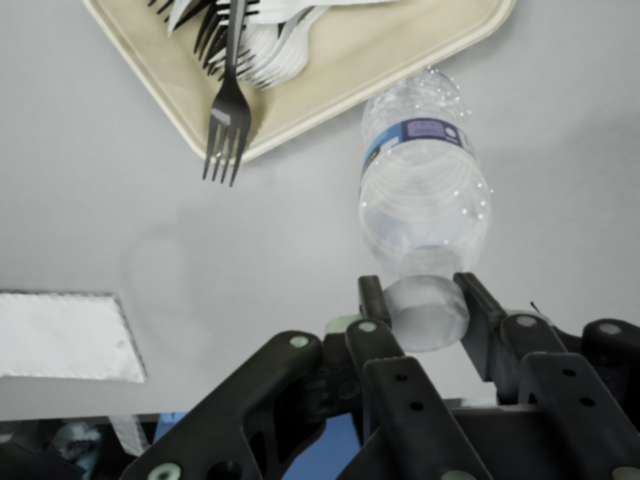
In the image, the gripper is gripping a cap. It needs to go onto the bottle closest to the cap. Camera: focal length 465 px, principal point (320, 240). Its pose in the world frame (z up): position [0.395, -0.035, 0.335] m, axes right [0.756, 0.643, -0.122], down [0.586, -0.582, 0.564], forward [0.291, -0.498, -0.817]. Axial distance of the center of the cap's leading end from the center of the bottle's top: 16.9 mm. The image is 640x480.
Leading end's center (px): (418, 300)
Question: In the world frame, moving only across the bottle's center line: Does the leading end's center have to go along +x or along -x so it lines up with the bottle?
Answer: +x
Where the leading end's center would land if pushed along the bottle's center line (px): (416, 270)
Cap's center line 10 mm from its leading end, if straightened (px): (420, 321)
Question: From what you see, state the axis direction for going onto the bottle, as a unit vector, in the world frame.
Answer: [0.00, 0.00, -1.00]
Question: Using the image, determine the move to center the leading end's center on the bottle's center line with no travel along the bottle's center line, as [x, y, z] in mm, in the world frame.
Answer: [9.0, -0.4, 0.0]
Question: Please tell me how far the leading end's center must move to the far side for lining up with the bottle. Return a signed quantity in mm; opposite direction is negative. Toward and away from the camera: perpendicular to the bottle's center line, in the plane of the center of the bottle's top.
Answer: +7.3
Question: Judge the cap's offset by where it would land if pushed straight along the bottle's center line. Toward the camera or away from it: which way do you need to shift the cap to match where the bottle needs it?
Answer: Away
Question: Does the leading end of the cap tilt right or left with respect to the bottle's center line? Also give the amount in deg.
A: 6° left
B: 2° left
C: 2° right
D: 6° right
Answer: A
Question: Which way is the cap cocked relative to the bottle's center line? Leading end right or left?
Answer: Left
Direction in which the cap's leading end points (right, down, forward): [-0.02, -0.71, 0.71]
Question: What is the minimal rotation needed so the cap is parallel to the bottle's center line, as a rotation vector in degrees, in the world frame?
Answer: [-3, -13, 0]
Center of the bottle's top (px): (432, 284)
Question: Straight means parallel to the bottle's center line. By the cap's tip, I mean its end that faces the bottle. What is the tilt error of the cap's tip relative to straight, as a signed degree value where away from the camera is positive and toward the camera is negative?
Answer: -12°
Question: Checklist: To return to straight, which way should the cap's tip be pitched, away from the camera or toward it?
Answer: The tip should be pitched 12° away from the camera.
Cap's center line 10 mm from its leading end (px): (424, 325)
